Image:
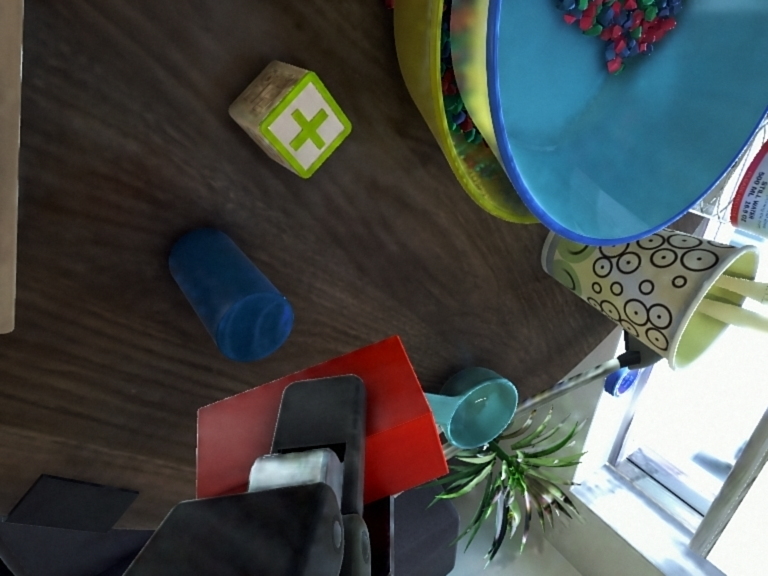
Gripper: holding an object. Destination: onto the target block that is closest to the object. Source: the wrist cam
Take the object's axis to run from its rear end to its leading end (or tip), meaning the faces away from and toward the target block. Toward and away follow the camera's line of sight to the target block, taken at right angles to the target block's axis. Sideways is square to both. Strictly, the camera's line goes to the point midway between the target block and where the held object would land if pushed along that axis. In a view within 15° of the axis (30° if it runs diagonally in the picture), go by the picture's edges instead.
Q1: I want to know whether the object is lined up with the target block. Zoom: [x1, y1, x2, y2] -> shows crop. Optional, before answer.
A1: [170, 220, 500, 550]
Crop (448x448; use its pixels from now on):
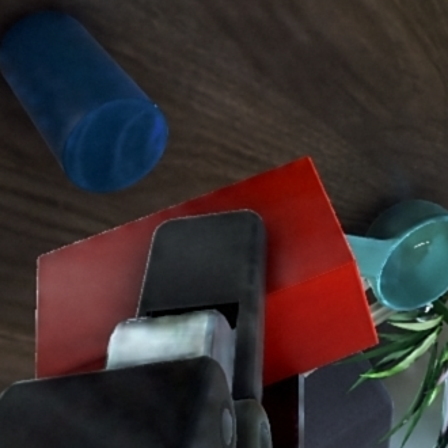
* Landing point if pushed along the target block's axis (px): [117, 146]

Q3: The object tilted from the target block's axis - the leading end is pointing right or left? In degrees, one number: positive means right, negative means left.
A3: 19

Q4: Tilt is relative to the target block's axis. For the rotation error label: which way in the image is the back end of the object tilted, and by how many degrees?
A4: Left, 19°
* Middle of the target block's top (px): [118, 147]
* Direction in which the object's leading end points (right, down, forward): [-0.27, -0.57, 0.78]
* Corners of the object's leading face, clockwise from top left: [36, 255], [308, 153], [334, 238], [94, 331]
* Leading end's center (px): [196, 246]
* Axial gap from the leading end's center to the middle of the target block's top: 43.7 mm
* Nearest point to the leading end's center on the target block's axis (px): [196, 246]
